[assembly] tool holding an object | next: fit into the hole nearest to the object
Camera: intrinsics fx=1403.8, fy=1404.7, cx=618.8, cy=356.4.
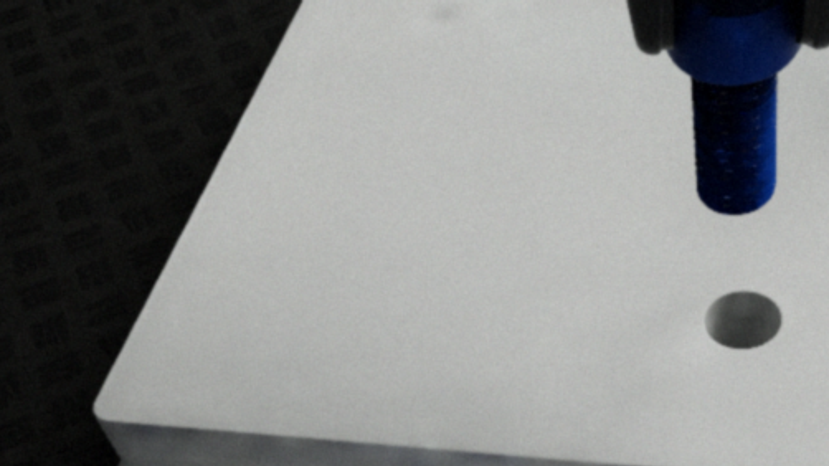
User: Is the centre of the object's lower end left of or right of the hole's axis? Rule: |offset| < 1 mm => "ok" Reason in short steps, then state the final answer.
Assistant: Bottom at (736, 189), hole at (742, 319)
Gap along the axis ≈ 27.0 mm
Pushed straight in, it lands at (742, 362)
Its miss has a component of 1.9 px left
Scale that way ≈ 8.57 px/mm
Offset = 1.9 / 8.57 = 0.2 mm
Answer: ok
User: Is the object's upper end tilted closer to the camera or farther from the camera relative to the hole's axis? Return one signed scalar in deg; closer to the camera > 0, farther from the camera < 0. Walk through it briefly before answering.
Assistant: If it were straight, the object would be seen about 47° from end-on
It's seen about 42° from end-on
Its upper end leans 47 - 42 = 5° closer to the camera, so its bottom points farther from the camera
Answer: 5
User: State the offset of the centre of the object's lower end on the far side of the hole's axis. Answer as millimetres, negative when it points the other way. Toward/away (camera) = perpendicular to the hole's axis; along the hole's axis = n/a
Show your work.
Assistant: Bottom at (736, 189), hole at (742, 319)
Gap along the axis ≈ 27.0 mm
Pushed straight in, it lands at (742, 362)
Its miss has a component of 42.9 px closer to the camera
Scale that way ≈ 6.43 px/mm
Offset = 42.9 / 6.43 = 6.7 mm
Answer: -6.7
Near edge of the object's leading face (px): (737, 219)
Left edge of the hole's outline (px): (704, 320)
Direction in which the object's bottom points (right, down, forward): [0.08, 0.58, 0.81]
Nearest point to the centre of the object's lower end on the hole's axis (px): (737, 145)
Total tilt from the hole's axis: 5 degrees
